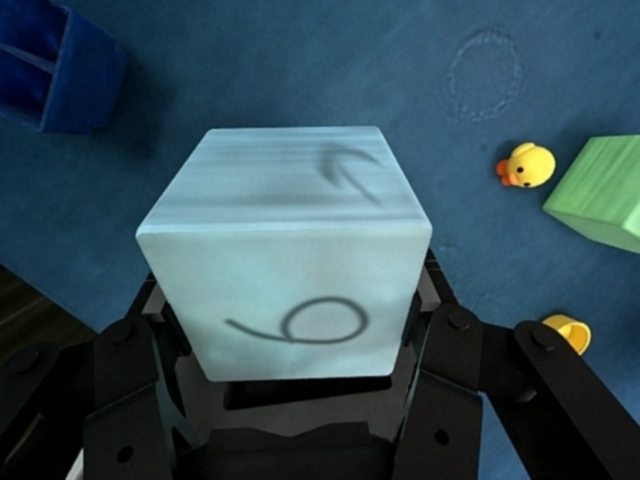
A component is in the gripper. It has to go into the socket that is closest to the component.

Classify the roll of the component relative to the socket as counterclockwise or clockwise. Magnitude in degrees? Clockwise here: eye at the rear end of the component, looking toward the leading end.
5 degrees clockwise

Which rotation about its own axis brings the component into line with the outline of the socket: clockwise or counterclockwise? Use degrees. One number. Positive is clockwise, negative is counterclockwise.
-5

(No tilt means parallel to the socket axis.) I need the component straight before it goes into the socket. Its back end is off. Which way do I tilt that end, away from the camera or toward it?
Toward the camera.

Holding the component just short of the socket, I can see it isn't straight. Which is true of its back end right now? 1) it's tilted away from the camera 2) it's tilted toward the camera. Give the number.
1

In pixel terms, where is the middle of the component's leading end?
[301, 305]

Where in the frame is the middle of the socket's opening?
[302, 318]

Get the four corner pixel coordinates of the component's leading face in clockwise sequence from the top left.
[239, 256], [362, 254], [391, 376], [208, 383]

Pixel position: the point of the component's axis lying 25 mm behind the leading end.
[299, 266]

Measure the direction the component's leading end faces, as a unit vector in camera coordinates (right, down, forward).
[-0.01, 0.78, 0.63]

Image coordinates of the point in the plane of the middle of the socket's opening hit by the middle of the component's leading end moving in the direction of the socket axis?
[301, 318]
